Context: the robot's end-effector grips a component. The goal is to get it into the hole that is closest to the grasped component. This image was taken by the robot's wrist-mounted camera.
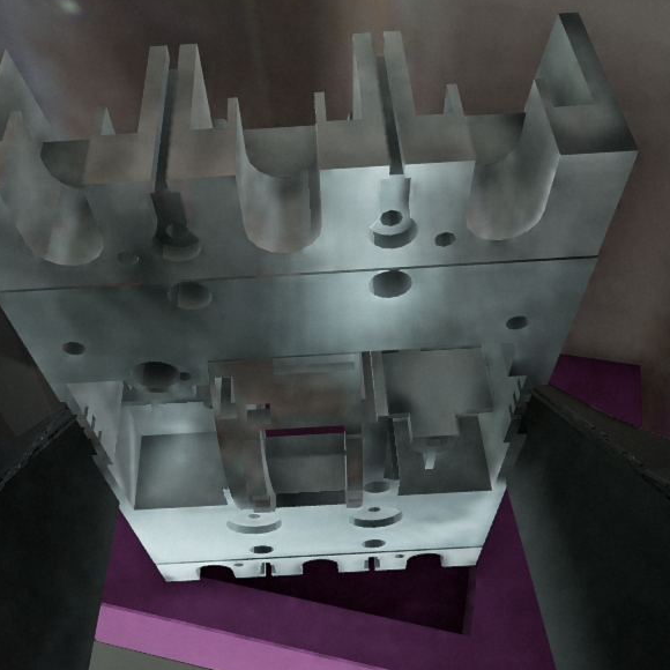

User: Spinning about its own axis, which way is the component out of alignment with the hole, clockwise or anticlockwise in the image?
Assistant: It's out anticlockwise.
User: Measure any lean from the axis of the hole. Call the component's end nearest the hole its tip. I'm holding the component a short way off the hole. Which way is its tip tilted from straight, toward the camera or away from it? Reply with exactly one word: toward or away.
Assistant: away
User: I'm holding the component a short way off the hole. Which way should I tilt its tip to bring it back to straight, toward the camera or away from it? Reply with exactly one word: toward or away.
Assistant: toward
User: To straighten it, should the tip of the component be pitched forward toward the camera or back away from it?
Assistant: The tip should be pitched forward toward the camera.
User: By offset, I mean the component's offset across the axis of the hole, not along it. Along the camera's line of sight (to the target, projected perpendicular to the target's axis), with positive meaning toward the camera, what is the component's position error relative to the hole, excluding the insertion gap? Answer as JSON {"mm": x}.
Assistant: {"mm": -4.6}
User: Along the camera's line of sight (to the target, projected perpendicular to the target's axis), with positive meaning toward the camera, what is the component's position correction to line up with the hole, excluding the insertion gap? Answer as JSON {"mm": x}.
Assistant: {"mm": 4.6}
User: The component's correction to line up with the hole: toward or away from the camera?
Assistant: Toward
